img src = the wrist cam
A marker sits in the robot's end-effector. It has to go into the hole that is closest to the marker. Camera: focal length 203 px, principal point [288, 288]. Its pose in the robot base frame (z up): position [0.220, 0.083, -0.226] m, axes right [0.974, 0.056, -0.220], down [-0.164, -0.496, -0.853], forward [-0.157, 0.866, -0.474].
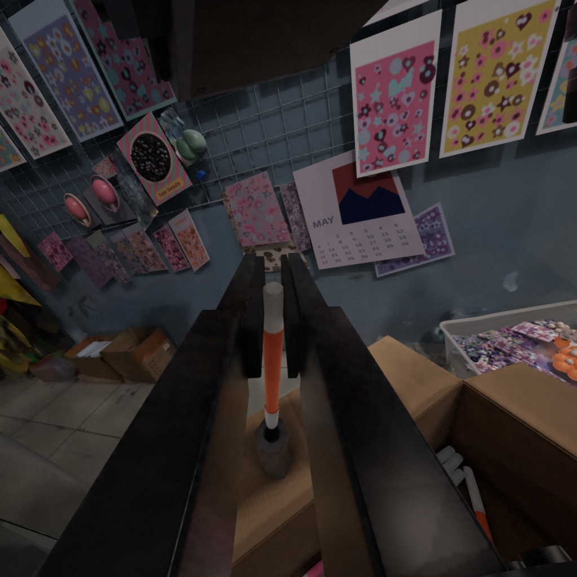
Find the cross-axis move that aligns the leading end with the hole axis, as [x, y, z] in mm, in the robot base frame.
[0.4, -2.5, -0.3]

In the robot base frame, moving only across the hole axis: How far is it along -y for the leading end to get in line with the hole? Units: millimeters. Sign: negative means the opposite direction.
2

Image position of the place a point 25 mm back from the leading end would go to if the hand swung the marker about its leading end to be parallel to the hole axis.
[272, 407]

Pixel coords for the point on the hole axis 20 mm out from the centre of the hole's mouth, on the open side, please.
[272, 421]

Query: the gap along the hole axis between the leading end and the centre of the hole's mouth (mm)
11

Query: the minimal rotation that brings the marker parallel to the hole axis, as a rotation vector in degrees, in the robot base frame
[-9, 0, 3]

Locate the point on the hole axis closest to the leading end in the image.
[272, 426]

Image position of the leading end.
[271, 423]

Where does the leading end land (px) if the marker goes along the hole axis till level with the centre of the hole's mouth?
[271, 429]

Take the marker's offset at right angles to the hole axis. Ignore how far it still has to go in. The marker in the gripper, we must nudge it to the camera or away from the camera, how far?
To the camera, 3 mm.

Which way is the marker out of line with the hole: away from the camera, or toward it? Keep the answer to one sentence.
It is out of line away from the camera.

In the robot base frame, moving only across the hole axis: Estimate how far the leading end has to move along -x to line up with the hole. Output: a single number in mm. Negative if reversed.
0

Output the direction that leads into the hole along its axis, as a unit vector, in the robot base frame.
[-0.28, 0.07, -0.96]

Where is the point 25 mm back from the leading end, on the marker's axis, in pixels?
[271, 413]

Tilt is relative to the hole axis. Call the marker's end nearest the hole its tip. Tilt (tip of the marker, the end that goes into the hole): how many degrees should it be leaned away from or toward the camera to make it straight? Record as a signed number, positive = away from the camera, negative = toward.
-9°

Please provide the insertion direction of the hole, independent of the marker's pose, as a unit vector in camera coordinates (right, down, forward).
[-0.06, 0.83, 0.56]

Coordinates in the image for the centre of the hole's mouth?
[271, 432]
